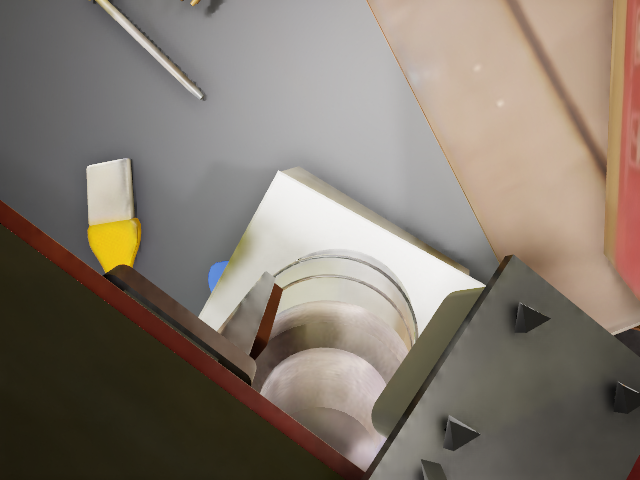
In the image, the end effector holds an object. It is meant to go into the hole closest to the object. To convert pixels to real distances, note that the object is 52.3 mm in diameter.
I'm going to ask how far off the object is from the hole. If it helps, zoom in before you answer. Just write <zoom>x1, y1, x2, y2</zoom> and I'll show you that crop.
<zoom>130, 150, 450, 470</zoom>
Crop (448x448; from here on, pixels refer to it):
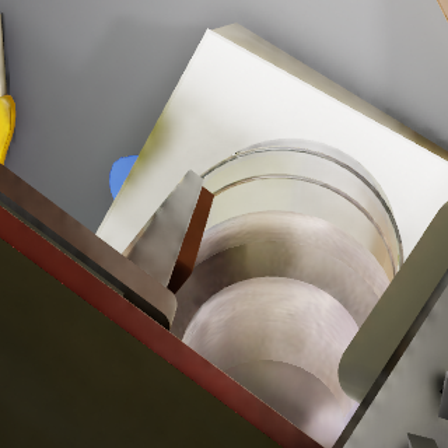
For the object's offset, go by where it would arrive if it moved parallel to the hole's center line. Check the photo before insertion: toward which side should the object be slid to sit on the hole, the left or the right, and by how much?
The right, 3.8 mm
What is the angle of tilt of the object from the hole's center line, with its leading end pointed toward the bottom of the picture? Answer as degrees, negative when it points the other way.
-8
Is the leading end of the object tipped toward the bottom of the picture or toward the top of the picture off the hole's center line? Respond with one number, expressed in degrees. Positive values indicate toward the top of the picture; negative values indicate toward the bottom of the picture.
+8
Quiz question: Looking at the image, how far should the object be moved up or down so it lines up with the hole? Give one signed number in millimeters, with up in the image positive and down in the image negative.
-2.2 mm
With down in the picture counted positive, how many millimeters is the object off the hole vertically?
-2.2 mm
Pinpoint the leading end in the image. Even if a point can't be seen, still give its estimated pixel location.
[281, 262]
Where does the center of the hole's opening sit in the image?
[289, 248]
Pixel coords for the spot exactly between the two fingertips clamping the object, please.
[274, 316]
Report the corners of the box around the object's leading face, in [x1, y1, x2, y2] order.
[161, 145, 403, 373]
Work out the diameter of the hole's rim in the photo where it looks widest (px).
221 px
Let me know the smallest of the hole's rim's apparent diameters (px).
215 px
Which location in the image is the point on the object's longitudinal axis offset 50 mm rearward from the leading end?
[272, 374]
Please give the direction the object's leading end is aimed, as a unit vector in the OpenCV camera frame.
[0.05, -0.22, 0.97]
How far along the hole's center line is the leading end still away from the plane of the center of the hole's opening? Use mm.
Unclear when looking along the axis: about 13 to 36 mm. A side view would help.
